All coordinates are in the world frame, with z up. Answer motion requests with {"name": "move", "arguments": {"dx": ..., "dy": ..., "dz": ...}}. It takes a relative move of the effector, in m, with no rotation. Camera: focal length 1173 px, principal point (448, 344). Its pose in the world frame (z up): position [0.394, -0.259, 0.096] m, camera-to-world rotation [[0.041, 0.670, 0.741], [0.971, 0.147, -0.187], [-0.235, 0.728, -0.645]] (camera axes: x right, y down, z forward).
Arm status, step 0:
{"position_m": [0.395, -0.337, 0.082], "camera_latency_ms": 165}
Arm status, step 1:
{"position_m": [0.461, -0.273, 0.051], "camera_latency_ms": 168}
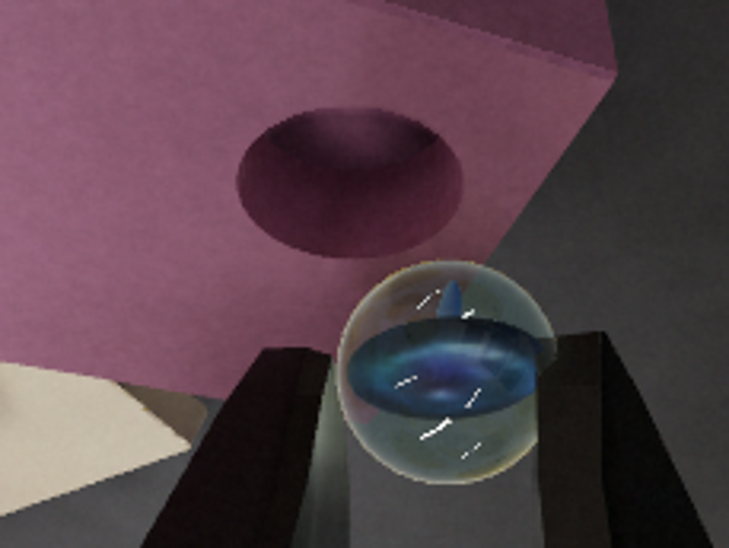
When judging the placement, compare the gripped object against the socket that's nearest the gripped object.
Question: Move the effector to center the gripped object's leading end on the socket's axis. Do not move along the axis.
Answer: {"name": "move", "arguments": {"dx": -0.004, "dy": -0.005, "dz": 0.002}}
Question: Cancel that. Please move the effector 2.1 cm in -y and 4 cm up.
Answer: {"name": "move", "arguments": {"dx": 0.000, "dy": -0.021, "dz": 0.040}}
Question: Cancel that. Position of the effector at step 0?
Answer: [0.395, -0.337, 0.082]
